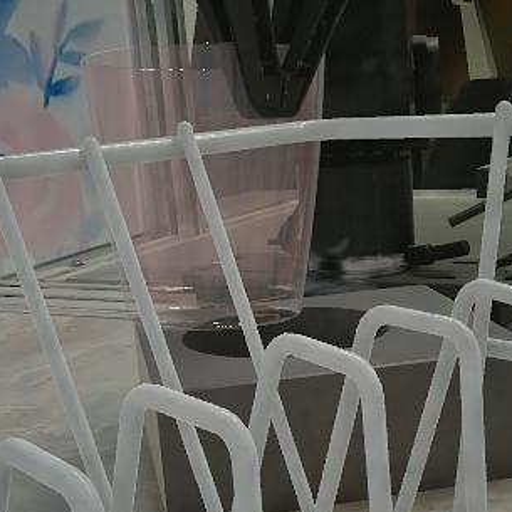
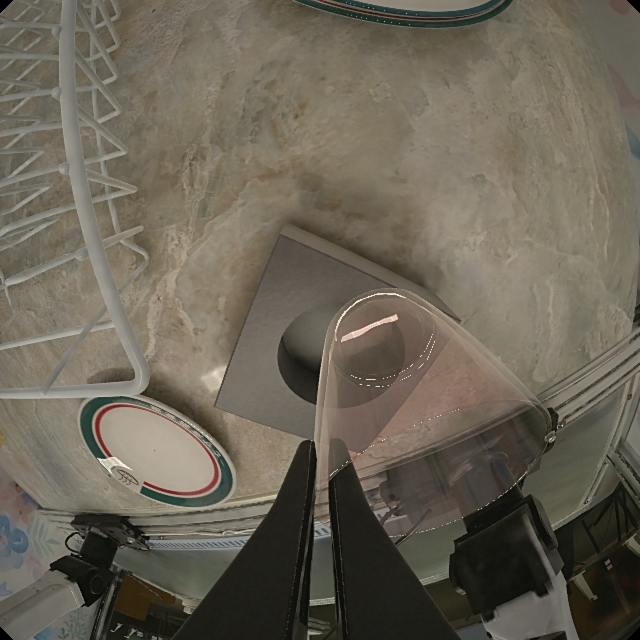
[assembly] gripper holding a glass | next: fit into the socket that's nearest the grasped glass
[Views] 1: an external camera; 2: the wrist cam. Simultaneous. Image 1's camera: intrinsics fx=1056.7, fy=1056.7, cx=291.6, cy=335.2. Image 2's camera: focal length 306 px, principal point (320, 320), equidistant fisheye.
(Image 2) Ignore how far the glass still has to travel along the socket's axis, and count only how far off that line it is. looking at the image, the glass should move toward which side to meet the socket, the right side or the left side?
the left side
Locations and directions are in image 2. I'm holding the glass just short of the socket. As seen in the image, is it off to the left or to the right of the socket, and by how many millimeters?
To the right, 24 mm
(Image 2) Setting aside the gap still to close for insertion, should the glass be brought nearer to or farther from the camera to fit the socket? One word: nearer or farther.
farther
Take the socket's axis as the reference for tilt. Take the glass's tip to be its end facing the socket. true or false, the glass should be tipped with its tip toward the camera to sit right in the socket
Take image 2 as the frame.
false
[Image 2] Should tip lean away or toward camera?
away
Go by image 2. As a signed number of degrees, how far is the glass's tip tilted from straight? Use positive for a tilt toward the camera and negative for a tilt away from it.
+5.0°
